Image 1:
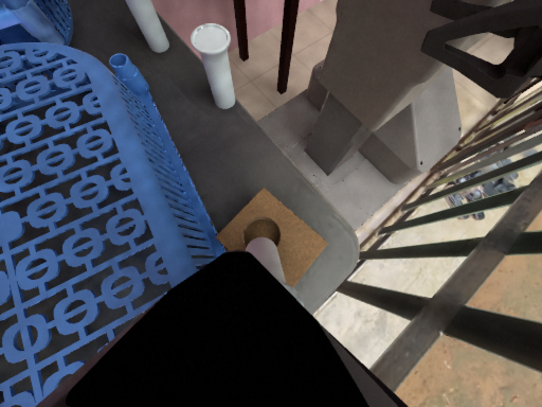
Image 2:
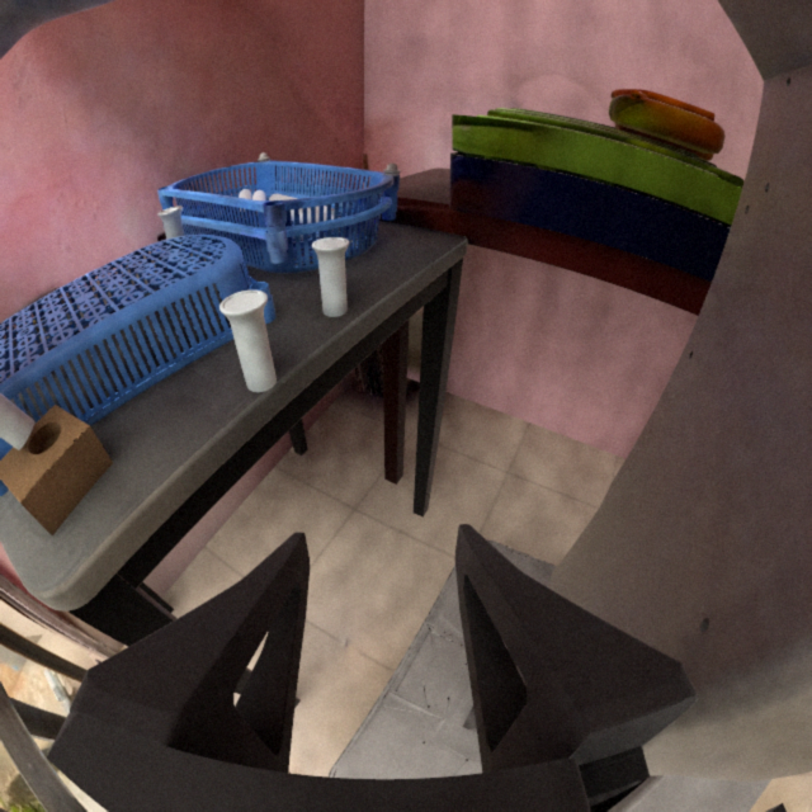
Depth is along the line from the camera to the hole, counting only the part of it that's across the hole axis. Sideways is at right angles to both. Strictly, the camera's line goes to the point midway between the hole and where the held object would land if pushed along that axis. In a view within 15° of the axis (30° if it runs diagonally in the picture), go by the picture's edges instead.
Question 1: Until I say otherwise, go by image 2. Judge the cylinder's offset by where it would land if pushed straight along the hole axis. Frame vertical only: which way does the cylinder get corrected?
Toward the top
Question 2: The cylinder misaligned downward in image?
Yes
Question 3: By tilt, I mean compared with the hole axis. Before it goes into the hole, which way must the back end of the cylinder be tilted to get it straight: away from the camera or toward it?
The back end must be tilted 15° toward the camera.
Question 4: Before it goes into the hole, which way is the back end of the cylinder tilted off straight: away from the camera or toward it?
The back end is tilted 15° away from the camera.
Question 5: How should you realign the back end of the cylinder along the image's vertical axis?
Tilt it up
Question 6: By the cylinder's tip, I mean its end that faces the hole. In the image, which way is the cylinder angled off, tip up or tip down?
Tip up
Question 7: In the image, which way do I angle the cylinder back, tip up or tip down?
Tip down
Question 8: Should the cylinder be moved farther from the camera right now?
No
